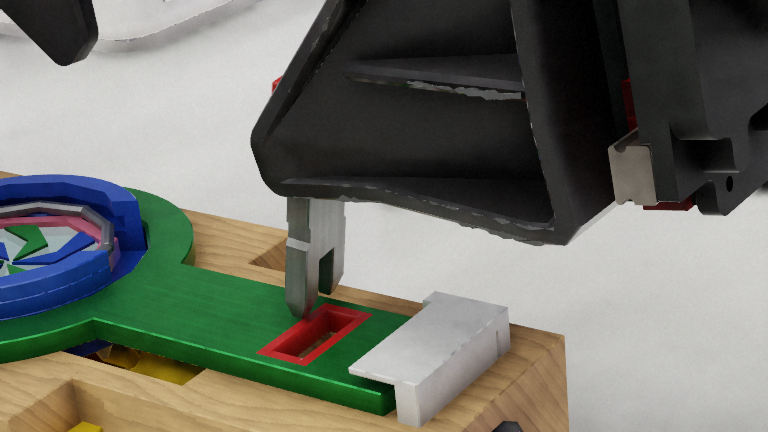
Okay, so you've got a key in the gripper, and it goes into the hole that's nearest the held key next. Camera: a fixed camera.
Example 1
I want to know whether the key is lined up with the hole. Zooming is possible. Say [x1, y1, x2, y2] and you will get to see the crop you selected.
[190, 130, 460, 400]
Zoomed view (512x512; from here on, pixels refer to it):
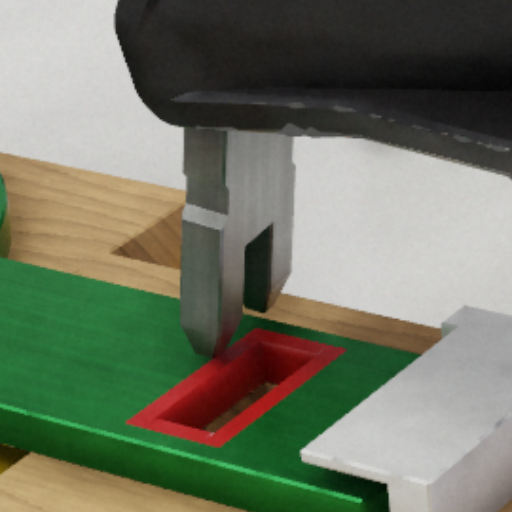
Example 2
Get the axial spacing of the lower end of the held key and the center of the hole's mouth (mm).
1 mm
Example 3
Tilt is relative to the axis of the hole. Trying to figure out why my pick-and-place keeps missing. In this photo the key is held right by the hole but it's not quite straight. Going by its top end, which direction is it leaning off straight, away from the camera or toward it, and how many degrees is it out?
Toward the camera, 5°
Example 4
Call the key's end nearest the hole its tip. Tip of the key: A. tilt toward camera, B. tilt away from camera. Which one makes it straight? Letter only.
A
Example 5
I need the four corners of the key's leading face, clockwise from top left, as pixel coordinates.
(187, 355), (253, 295), (281, 304), (215, 364)
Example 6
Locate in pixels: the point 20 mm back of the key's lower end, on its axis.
(240, 164)
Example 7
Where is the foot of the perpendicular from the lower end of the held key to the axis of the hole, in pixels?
(237, 380)
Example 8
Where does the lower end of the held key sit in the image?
(235, 329)
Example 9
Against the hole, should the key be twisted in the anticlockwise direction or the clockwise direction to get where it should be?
clockwise
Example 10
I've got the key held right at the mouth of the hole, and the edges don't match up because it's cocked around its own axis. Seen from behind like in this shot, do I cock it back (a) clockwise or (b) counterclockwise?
a
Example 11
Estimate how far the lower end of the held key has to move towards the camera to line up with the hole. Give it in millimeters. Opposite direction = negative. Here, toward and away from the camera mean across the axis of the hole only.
12
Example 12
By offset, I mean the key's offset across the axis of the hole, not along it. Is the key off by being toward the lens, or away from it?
Away from the lens, 12 mm.
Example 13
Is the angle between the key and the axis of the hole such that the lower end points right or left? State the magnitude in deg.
left, 7°
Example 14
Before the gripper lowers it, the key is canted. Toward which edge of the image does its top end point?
Right
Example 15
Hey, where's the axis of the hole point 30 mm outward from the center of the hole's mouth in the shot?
(206, 120)
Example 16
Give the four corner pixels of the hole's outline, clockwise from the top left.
(161, 416), (261, 343), (311, 355), (213, 430)
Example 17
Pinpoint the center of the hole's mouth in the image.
(237, 385)
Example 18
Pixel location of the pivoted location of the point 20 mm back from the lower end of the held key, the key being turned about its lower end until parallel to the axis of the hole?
(214, 158)
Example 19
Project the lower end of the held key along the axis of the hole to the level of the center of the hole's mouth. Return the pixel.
(235, 334)
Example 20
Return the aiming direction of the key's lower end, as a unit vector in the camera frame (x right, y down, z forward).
[-0.05, 0.88, 0.48]
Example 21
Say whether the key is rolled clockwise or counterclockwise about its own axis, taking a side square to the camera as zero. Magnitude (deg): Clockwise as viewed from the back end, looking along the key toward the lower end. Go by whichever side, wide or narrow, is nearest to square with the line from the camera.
clockwise, 28°
